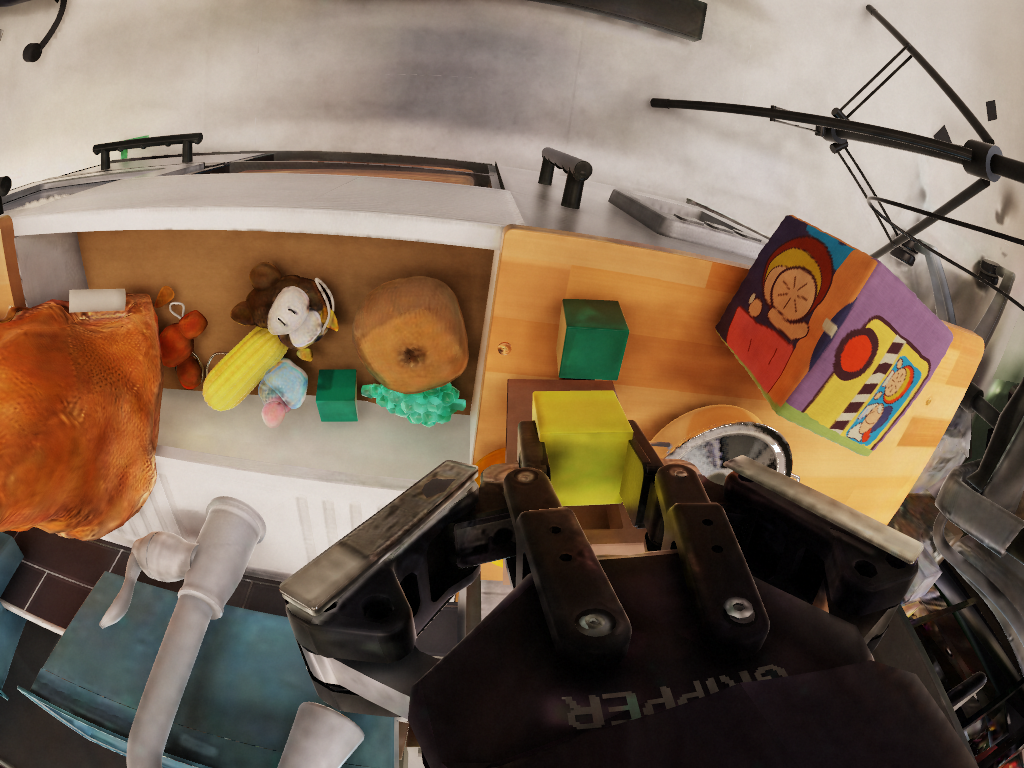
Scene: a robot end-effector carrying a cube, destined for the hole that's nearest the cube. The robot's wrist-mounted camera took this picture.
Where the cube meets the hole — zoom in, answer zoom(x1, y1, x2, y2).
zoom(460, 360, 670, 570)
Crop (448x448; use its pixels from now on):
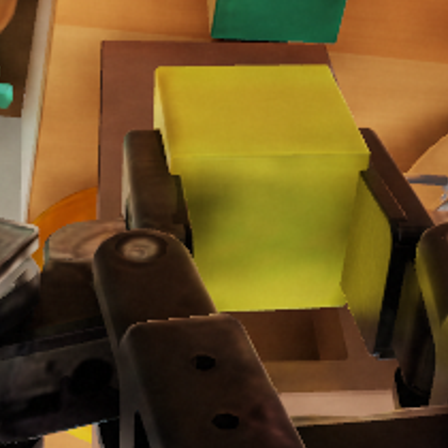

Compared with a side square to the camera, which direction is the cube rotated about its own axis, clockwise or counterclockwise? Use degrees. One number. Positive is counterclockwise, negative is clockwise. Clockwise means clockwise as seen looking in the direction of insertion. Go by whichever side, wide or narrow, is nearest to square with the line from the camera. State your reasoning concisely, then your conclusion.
Across its leading end, its midline runs from (156, 260) to (328, 254)
Square to the camera, that would run from (157, 249) to (330, 264)
So it's rolled about 11° counterclockwise
So: +11

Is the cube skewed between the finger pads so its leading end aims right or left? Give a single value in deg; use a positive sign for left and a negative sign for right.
0

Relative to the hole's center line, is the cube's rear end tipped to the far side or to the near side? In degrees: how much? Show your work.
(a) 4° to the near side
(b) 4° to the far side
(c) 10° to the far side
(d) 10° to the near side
If it were straight, the cube would be seen about 49° from end-on
It's seen about 53° from end-on
Its rear end leans 53 - 49 = 4° to the far side, so its leading end points to the near side
So: b

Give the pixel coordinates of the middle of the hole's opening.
(237, 291)

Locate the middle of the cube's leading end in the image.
(243, 257)

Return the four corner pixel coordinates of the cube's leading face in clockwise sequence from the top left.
(150, 211), (311, 207), (346, 308), (163, 315)

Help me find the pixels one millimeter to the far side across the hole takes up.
3.9

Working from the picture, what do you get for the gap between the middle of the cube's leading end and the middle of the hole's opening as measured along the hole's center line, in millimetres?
8.1 mm

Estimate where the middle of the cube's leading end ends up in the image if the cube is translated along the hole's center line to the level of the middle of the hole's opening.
(239, 292)

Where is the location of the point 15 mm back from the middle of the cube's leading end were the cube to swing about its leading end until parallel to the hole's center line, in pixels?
(251, 188)
